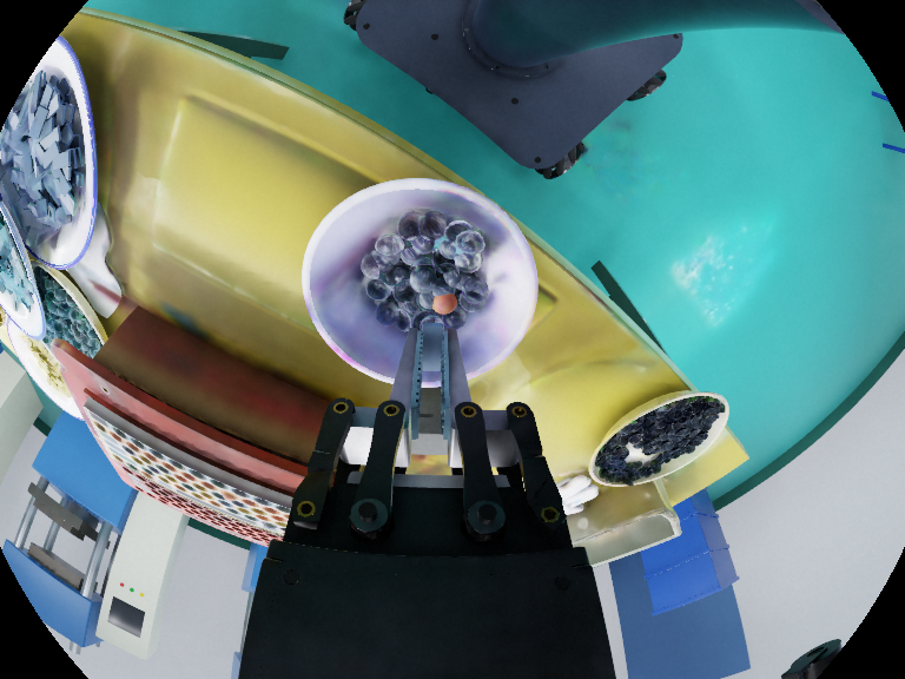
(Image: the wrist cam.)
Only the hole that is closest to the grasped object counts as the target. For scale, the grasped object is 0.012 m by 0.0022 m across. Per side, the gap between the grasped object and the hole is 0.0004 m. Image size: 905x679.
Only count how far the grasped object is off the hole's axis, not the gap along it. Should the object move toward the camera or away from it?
toward

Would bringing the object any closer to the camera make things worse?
No

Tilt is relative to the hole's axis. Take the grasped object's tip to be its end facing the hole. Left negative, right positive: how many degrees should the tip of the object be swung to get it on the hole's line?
-3°

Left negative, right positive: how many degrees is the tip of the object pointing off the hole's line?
3°

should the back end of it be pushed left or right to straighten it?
right

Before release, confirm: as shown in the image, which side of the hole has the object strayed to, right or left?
Right
